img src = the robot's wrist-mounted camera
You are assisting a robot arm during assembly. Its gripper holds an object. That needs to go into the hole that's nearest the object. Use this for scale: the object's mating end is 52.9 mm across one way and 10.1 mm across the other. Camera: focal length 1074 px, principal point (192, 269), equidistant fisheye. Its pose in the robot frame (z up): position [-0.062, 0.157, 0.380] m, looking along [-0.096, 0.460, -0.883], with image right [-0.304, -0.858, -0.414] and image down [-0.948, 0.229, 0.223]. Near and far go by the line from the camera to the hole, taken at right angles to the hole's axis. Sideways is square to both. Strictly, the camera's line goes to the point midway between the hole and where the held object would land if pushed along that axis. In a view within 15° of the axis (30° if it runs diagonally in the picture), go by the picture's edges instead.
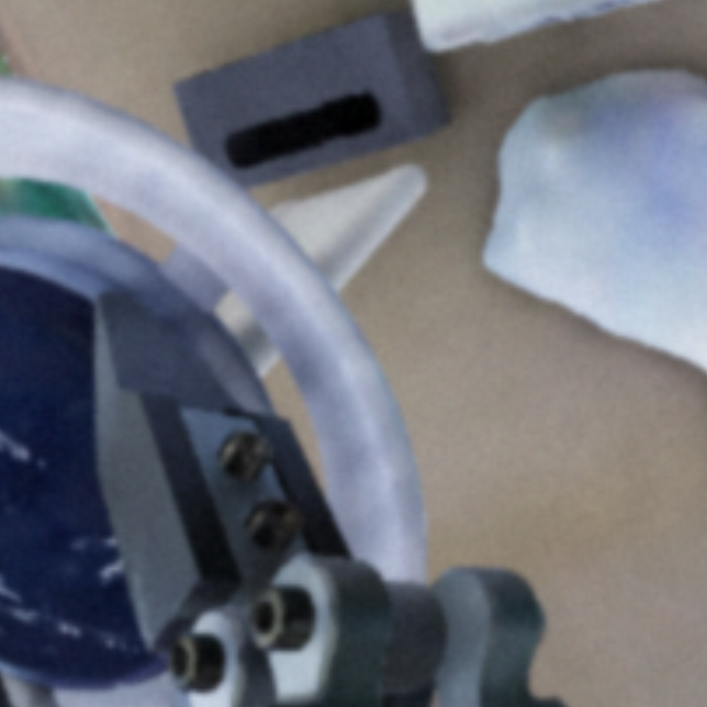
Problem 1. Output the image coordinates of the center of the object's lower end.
(348, 199)
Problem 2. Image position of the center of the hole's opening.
(300, 131)
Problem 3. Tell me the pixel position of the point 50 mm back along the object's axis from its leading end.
(299, 242)
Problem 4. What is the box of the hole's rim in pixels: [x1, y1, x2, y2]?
[220, 87, 385, 172]
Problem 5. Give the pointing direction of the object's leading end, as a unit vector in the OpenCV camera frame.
[0.39, -0.29, 0.87]
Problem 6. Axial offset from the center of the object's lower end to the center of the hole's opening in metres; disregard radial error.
Can't tell exactly from this far: roughly 0.000 to 0.031 m. A closer look would settle it.
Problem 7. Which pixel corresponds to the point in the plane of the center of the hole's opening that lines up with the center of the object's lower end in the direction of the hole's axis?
(355, 195)
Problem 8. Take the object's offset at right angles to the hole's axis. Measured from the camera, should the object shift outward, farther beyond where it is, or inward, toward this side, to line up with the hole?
Outward
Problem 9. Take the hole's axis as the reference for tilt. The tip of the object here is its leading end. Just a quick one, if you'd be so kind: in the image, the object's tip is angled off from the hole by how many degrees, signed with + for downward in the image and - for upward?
-4°
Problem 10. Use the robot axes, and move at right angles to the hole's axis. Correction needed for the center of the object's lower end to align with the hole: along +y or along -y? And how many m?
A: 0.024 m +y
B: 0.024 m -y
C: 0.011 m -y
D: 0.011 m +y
D
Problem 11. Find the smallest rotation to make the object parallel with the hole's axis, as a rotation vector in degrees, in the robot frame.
[0, 4, 0]
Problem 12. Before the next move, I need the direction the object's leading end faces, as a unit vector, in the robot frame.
[0.07, -0.01, -1.00]
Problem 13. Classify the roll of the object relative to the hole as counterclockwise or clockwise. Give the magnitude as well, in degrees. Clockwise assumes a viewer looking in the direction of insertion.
Counterclockwise, 2°
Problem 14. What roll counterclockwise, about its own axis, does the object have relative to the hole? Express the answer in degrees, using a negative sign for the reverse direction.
2
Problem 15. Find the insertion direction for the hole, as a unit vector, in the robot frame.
[0.00, 0.00, -1.00]
